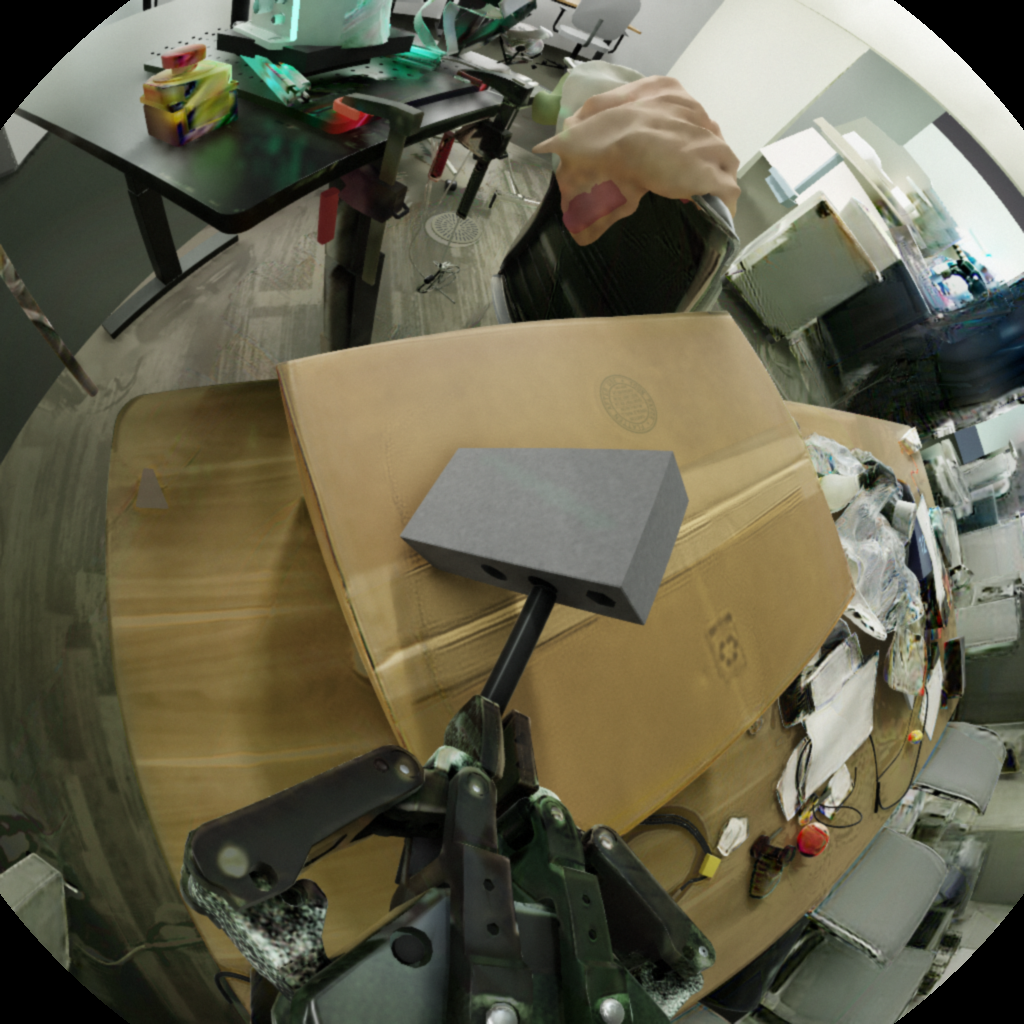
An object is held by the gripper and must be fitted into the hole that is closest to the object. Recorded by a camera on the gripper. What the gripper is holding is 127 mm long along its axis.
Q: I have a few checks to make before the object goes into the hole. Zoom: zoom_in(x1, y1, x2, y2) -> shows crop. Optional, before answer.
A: zoom_in(450, 540, 590, 680)
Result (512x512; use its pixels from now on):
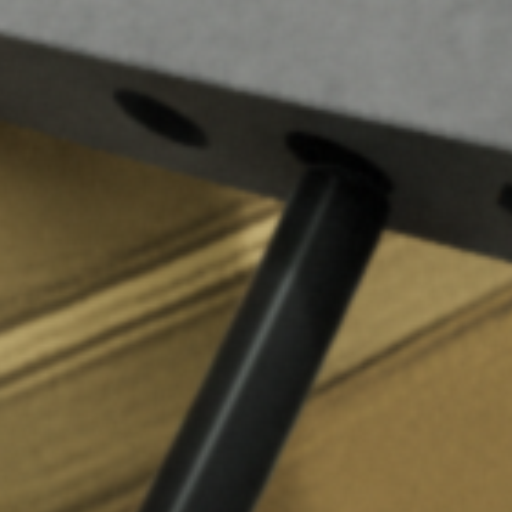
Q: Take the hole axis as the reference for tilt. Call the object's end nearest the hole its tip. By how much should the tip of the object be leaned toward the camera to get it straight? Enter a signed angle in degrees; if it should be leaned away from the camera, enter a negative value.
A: 4°
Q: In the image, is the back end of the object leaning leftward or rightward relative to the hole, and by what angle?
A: Rightward, 2°
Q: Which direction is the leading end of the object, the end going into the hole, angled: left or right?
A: left
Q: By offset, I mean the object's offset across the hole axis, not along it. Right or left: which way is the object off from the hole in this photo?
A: It's off to the right.
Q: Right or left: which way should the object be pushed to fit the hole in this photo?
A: It should be pushed to the left.
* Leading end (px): (351, 182)
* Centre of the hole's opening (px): (339, 164)
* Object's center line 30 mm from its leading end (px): (235, 432)
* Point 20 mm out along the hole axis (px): (254, 329)
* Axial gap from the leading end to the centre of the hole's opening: 0.7 mm
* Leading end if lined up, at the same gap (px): (336, 170)
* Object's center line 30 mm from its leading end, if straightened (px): (224, 430)
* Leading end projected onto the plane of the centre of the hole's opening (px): (354, 177)
